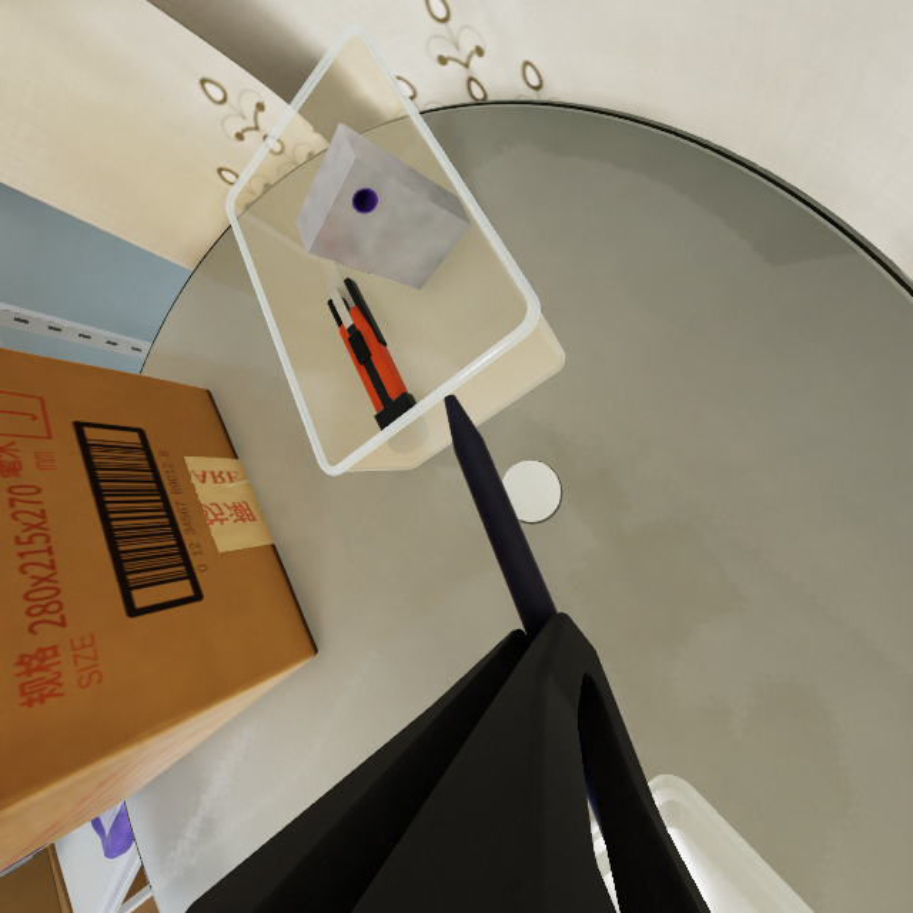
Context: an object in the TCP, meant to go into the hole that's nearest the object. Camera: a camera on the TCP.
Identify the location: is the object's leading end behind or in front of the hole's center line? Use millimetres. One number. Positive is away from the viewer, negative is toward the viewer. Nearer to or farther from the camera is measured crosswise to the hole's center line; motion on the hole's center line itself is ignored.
-2.3
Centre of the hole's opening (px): (365, 201)
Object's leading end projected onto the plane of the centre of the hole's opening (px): (363, 195)
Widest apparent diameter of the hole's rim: 23 px
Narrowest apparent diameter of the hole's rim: 21 px
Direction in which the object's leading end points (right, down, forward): [-0.35, -0.88, 0.34]
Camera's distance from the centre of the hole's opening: 18.3 cm

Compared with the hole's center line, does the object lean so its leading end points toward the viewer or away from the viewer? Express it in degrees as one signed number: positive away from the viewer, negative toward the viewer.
5

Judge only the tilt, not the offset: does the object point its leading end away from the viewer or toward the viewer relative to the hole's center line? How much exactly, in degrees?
Away, 5°
